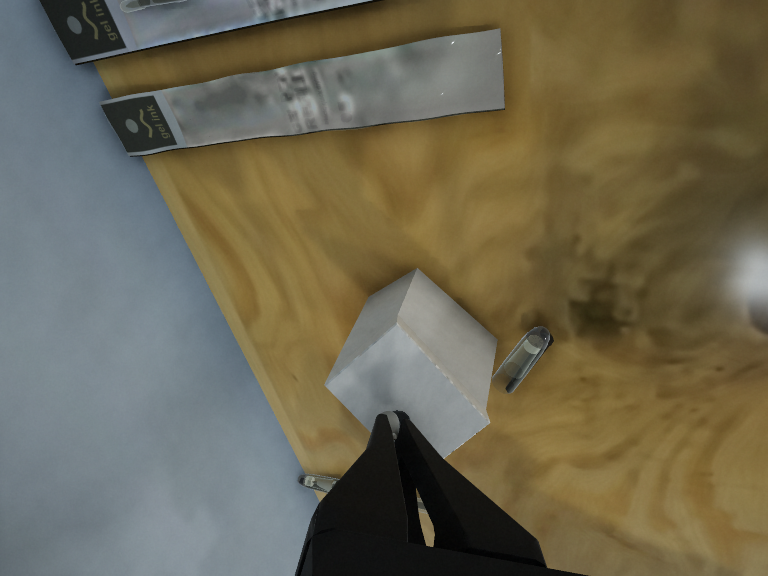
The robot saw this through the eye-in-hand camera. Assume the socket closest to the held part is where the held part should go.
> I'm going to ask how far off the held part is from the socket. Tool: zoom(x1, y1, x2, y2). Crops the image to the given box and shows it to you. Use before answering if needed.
zoom(340, 380, 440, 480)
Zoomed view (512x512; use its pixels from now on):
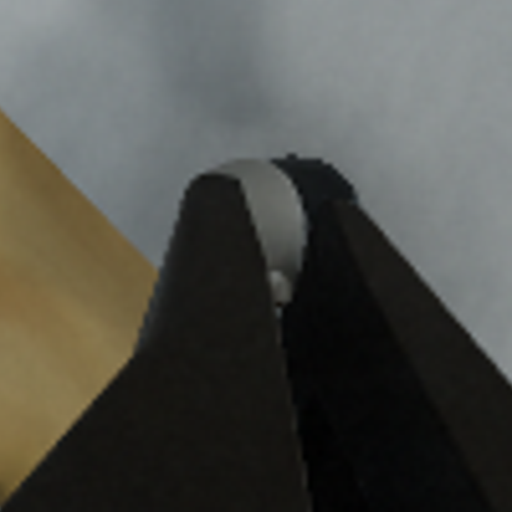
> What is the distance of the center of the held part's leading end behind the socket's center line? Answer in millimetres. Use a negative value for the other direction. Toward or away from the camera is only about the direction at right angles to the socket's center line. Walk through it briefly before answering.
Leading end at x=243, y=213, socket at x=296, y=216
Gap along the axis ≈ 5.4 mm
Pushed straight in, it lands at x=247, y=180
Its miss has a component of 31.0 px toward the viewer
Scale that way ≈ 11.51 px/mm
Offset = 31.0 / 11.51 = 2.7 mm
So: -2.7
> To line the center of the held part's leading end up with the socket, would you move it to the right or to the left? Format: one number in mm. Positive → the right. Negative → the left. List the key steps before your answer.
Leading end at x=243, y=213, socket at x=296, y=216
Gap along the axis ≈ 5.4 mm
Pushed straight in, it lands at x=247, y=180
Its miss has a component of 51.5 px to the left
Scale that way ≈ 12.53 px/mm
Offset = 51.5 / 12.53 = 4.1 mm
So: 4.1
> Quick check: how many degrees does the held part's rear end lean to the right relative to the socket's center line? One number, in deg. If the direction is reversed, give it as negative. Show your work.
Leading end at x=243, y=213
10 mm back along its center line: x=263, y=263
If it were straight, that would be at x=236, y=279
The difference has a component of 25.8 px to the right
At about 13.64 px/mm, that's 25.8 / 13.64 = 1.9 mm
Its rear end leans asin(1.9 / 10) = 11° that way, so its leading end points to the left
So: 11
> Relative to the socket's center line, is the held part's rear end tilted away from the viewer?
No
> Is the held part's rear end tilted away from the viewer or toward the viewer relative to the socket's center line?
Toward
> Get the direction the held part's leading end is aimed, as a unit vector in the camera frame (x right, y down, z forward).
[-0.14, -0.08, 0.99]
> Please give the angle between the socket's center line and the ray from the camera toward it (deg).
28
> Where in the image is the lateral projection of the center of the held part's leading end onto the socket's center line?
x=293, y=250
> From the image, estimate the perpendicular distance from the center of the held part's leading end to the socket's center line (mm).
4.9
